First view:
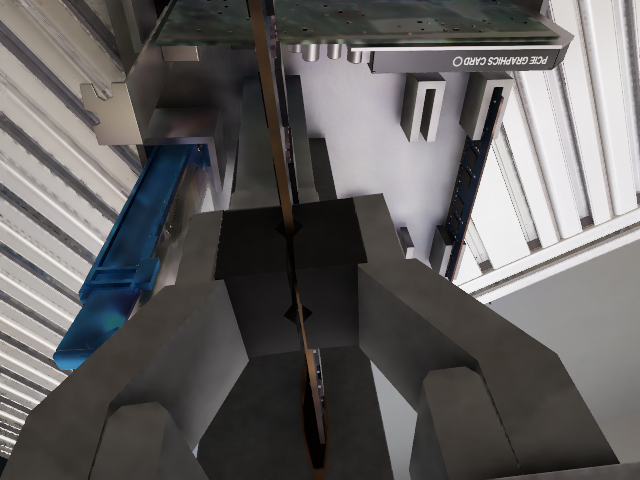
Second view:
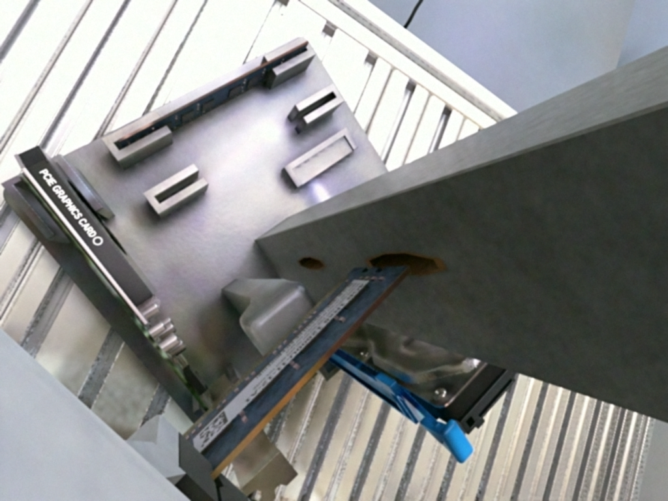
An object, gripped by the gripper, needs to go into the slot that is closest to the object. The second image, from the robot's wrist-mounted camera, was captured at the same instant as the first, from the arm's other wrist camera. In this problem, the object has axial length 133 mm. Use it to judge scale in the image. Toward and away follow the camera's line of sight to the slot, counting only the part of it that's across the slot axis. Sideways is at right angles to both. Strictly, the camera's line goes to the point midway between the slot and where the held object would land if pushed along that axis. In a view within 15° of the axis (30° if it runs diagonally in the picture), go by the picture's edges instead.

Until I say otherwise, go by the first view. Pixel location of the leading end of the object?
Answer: (318, 391)
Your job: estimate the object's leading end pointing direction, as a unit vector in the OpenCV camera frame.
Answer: [0.07, 0.74, 0.67]
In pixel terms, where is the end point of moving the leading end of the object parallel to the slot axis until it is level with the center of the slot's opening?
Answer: (318, 399)
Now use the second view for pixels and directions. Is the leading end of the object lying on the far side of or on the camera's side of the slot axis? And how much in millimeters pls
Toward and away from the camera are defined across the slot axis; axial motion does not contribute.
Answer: Far side, 2.4 mm
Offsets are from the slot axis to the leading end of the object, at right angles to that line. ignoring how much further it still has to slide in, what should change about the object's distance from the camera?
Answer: make it closer
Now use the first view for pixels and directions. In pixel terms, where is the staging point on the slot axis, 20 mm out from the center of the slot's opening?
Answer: (314, 368)
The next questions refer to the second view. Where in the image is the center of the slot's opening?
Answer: (398, 263)
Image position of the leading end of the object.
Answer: (379, 268)
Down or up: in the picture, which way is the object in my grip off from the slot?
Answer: up
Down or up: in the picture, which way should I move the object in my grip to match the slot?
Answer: down
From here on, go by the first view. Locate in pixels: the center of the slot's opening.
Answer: (314, 409)
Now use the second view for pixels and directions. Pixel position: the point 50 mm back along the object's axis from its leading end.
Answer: (239, 409)
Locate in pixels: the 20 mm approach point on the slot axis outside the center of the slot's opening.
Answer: (344, 309)
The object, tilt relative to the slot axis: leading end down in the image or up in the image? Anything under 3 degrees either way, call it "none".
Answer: Up
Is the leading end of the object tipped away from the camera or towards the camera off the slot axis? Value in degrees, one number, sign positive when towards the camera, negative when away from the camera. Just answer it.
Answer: -1
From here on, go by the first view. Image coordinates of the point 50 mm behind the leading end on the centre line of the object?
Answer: (301, 272)
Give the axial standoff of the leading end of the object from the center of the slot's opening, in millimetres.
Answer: 4.3 mm
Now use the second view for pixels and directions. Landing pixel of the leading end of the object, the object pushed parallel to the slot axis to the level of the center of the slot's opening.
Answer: (390, 259)
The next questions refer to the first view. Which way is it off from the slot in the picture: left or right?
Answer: Right
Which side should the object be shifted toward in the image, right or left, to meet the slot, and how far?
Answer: Left, 1.1 mm
